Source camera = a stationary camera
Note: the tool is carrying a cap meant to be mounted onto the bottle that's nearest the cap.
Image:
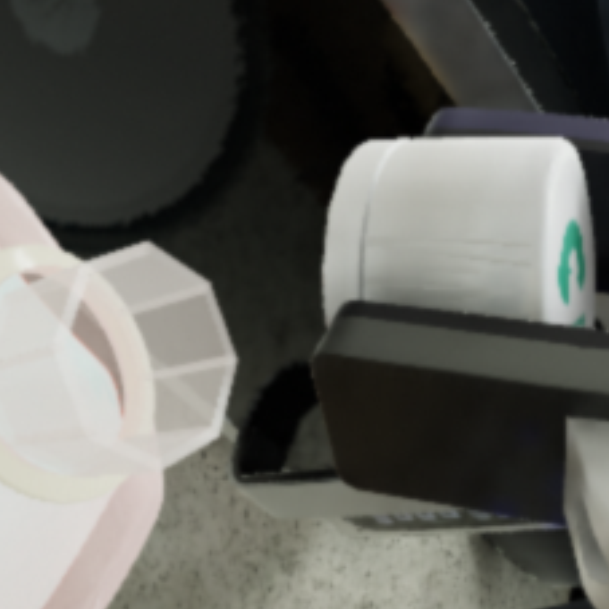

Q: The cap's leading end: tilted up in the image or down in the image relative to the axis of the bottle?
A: up
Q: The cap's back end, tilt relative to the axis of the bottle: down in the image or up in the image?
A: down
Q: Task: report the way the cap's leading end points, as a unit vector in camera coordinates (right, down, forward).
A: [-0.89, -0.01, 0.45]
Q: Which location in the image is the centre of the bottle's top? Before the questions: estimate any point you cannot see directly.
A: [152, 354]
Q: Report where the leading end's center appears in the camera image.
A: [377, 282]
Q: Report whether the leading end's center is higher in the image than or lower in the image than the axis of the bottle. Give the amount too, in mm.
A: higher, 2.0 mm
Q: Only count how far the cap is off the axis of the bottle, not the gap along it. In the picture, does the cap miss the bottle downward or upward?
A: It misses upward in the picture.
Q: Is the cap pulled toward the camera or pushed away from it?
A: pushed
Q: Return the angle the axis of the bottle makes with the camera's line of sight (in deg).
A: 39.0°
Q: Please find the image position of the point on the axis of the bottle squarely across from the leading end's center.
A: [256, 330]
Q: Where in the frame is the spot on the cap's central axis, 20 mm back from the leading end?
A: [549, 282]
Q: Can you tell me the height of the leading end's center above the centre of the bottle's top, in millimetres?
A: 16.3 mm
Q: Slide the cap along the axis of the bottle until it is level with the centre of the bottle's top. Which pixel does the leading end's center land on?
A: [274, 307]
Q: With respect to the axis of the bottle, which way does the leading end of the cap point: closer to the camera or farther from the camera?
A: closer
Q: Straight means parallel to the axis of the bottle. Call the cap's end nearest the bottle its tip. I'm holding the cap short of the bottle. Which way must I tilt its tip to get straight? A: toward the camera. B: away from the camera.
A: B
